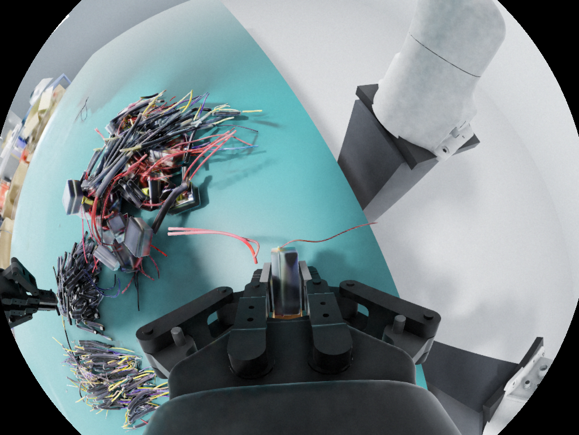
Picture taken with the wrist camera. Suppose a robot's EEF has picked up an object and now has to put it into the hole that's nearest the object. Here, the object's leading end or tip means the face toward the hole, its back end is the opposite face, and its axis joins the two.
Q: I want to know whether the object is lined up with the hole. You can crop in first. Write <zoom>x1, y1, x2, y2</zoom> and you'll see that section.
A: <zoom>180, 200, 340, 360</zoom>
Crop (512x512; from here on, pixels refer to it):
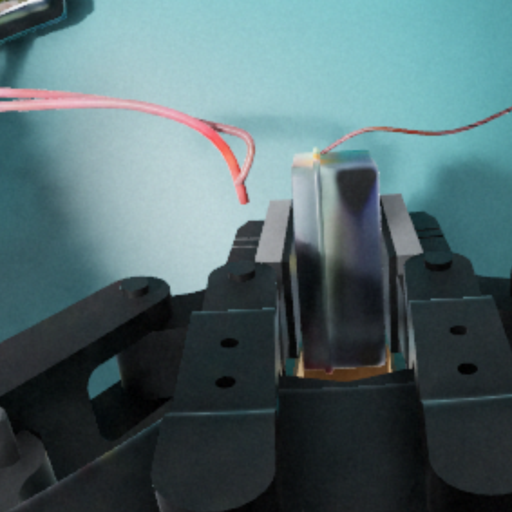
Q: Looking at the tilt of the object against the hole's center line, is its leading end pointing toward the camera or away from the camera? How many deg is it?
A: Toward, 2 deg
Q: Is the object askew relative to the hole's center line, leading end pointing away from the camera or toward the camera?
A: Toward
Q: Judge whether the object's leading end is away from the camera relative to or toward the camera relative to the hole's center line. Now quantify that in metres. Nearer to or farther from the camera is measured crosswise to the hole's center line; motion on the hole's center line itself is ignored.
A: Away, 0.0054 m
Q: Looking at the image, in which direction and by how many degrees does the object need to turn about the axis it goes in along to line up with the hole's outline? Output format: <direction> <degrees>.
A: clockwise 3
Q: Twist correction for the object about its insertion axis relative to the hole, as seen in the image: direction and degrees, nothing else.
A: clockwise 3°
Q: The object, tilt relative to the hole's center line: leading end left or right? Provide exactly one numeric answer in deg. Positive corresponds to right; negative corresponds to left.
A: 0
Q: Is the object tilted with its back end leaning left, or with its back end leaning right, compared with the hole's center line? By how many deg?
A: 0 deg
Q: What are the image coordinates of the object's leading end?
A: (342, 352)
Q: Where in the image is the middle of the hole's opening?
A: (344, 377)
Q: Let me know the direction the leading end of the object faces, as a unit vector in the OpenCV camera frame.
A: [0.05, 1.00, 0.00]
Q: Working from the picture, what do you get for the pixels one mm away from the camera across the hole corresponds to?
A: 2.1
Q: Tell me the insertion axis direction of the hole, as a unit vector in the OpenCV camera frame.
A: [0.04, 1.00, 0.04]
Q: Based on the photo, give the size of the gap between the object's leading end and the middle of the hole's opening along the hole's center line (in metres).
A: 0.0037 m
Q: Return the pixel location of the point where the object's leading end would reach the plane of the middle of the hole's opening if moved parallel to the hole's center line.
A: (343, 365)
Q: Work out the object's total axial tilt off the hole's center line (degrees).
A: 2 deg
